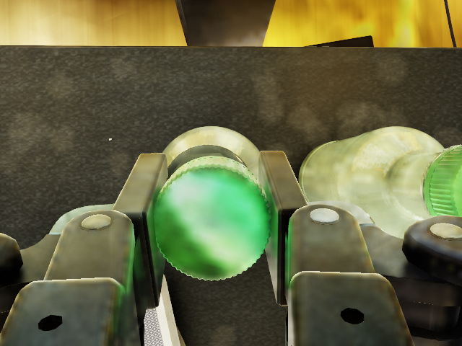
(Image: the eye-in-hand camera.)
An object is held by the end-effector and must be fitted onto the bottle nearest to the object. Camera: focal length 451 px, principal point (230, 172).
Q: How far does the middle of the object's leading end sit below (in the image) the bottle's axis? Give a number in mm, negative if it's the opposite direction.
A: 4
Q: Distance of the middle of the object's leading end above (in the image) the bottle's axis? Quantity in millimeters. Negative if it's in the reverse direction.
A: -4
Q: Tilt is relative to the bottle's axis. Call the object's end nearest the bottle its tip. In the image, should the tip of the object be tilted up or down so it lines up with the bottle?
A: down
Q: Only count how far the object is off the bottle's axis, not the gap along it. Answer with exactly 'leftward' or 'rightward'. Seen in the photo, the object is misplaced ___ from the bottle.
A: rightward
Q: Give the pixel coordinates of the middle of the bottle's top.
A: (206, 192)
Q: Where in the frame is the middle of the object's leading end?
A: (213, 208)
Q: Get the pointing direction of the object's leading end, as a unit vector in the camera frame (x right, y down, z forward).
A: [-0.02, -0.15, 0.99]
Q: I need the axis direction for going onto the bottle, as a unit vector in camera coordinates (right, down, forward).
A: [-0.02, 0.00, 1.00]
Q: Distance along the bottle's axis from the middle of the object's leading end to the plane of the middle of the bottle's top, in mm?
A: Can't tell exactly from nearly end-on: probably 0 to 6 mm. A side view would settle it.
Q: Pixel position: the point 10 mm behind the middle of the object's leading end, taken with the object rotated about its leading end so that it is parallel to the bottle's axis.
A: (212, 211)
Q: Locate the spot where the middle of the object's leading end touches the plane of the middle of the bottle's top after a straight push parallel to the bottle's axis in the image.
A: (213, 207)
